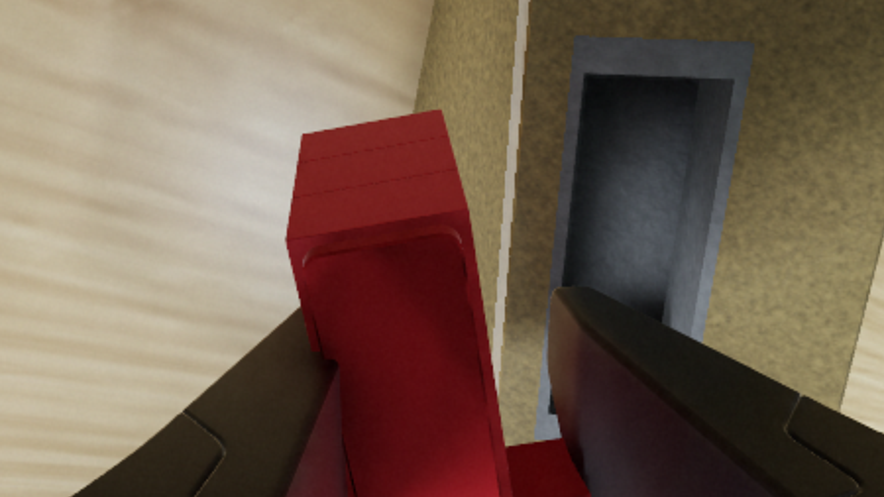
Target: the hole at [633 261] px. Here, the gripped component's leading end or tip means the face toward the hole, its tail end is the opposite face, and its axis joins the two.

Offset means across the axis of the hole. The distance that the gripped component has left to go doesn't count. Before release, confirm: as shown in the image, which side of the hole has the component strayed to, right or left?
Left
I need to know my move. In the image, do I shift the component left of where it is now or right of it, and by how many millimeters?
Right of it, 29 mm
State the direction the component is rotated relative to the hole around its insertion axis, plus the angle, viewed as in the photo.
counterclockwise, 11.1°
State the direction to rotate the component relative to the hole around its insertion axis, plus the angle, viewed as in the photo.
clockwise, 11.1°
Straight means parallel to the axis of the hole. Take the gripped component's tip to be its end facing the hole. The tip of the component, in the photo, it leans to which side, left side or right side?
left
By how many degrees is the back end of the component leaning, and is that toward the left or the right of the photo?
7.2°, toward the right.
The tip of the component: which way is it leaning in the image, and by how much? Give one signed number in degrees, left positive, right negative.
7.2°
